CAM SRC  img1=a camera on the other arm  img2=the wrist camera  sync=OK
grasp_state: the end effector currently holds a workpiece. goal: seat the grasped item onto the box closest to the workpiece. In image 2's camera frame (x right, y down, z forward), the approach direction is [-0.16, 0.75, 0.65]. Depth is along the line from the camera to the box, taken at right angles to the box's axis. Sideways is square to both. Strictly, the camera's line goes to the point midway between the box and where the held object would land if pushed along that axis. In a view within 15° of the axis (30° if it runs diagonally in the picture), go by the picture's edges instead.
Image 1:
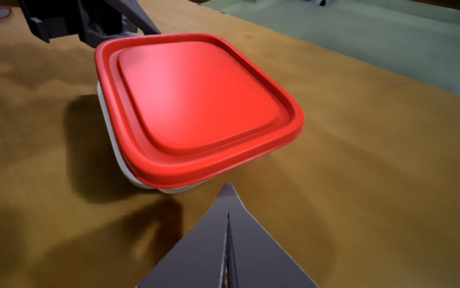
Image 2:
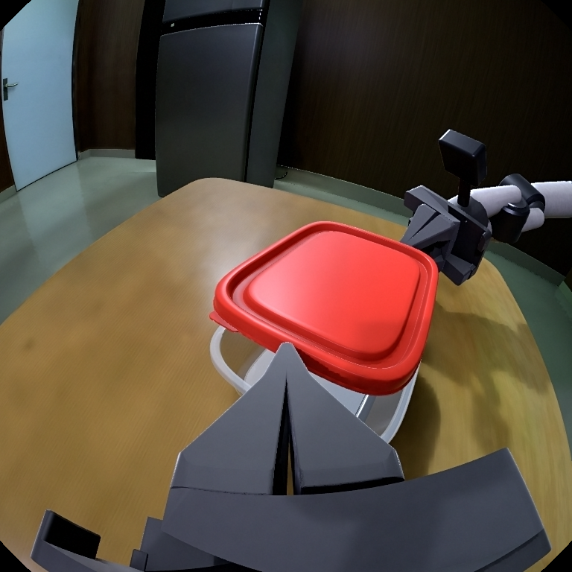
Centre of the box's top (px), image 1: (176, 96)
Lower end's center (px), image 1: (193, 86)
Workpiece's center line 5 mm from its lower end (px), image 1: (193, 80)
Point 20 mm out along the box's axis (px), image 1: (171, 75)
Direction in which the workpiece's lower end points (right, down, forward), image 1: [-0.14, 0.64, 0.75]
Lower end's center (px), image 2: (345, 282)
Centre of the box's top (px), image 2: (342, 322)
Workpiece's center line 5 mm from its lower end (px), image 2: (347, 275)
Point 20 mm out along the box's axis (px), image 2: (352, 300)
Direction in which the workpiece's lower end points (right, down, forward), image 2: [-0.06, 0.81, 0.58]
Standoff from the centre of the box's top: 17.1 mm
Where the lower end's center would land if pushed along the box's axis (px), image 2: (338, 300)
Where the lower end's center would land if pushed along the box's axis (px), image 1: (196, 103)

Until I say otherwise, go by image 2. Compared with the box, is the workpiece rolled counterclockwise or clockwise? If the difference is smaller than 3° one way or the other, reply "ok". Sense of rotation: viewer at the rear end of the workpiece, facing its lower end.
ok

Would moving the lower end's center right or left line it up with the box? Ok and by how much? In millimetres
Right, 8.1 mm

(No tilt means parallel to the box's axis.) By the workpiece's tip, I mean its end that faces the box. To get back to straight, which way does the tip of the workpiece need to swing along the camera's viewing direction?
Away from the camera

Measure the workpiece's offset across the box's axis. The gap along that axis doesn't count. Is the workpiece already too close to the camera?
No

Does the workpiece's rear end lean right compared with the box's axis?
No

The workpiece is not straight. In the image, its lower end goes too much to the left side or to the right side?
right

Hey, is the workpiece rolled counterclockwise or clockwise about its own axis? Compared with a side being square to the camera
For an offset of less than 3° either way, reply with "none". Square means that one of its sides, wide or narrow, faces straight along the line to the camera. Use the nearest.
Clockwise

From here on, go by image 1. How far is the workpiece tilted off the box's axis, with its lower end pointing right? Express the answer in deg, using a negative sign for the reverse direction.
-8

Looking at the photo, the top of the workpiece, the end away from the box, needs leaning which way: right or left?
left
